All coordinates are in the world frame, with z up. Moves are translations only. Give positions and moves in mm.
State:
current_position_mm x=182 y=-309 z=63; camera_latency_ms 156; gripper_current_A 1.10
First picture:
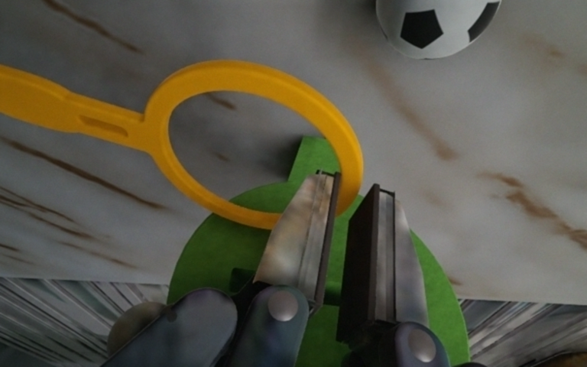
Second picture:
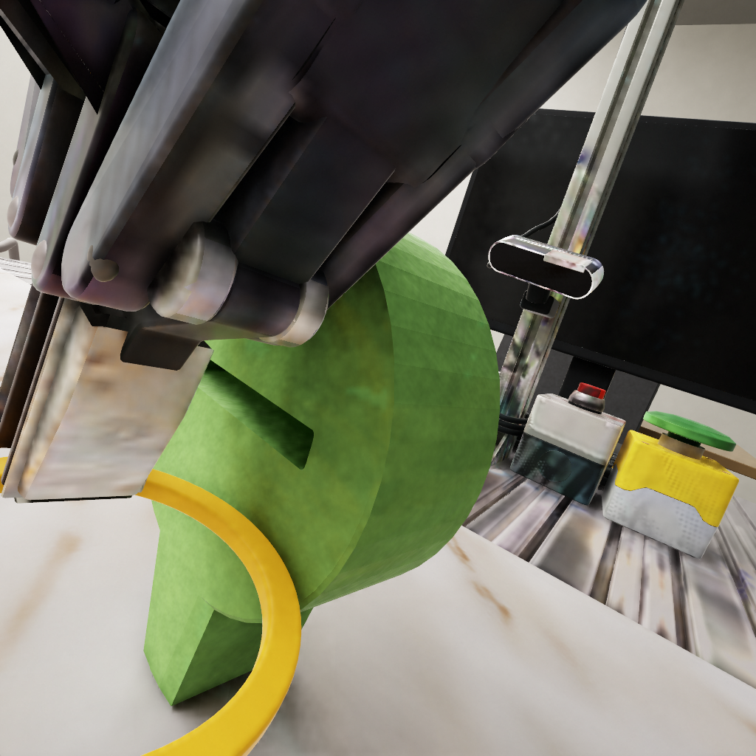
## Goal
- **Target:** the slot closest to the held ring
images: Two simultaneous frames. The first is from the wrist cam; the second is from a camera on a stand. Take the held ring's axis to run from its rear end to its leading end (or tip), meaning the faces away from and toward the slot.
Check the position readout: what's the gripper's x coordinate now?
182
